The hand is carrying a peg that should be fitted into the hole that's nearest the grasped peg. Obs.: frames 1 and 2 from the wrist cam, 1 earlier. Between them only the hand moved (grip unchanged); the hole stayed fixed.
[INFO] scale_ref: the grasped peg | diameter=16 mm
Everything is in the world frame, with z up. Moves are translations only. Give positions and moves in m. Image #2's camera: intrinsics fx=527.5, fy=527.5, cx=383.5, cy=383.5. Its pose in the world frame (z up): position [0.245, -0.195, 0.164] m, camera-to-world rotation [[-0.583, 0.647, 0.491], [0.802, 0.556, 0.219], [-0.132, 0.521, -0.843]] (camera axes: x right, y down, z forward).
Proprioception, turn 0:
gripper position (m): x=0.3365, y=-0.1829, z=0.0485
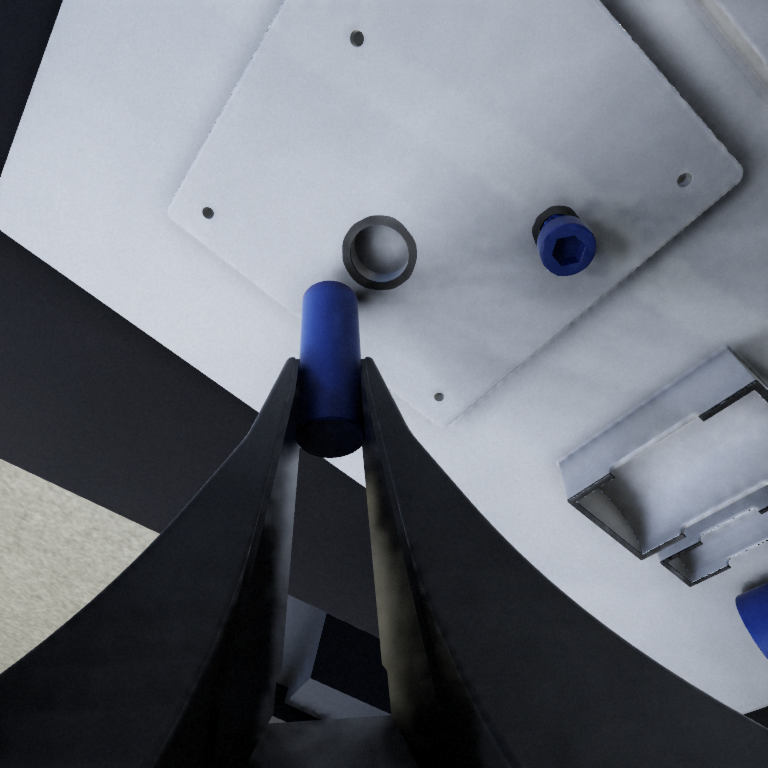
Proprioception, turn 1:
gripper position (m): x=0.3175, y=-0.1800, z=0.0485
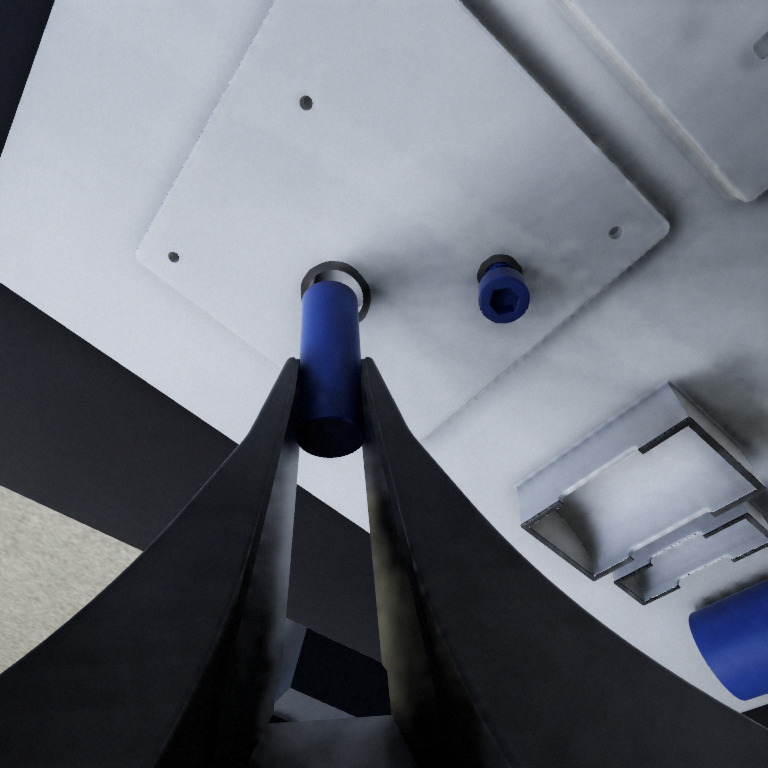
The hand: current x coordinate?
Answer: 0.3175 m
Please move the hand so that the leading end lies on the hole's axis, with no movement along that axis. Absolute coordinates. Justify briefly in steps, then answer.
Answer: Now at x=0.3175, y=-0.1800, z=0.0485
Move by x=0.0013, y=0.0009, z=0.0000
x: 0.3175 + 0.0013 = 0.3188
y: -0.1800 + 0.0009 = -0.1791
z: 0.0485 + 0.0000 = 0.0485
=> x=0.3188, y=-0.1791, z=0.0485
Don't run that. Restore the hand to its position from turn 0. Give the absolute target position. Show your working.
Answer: Now at x=0.3175, y=-0.1800, z=0.0485
Move by x=0.0190, y=-0.0029, z=0.0000
x: 0.3175 + 0.0190 = 0.3365
y: -0.1800 - 0.0029 = -0.1829
z: 0.0485 + 0.0000 = 0.0485
=> x=0.3365, y=-0.1829, z=0.0485
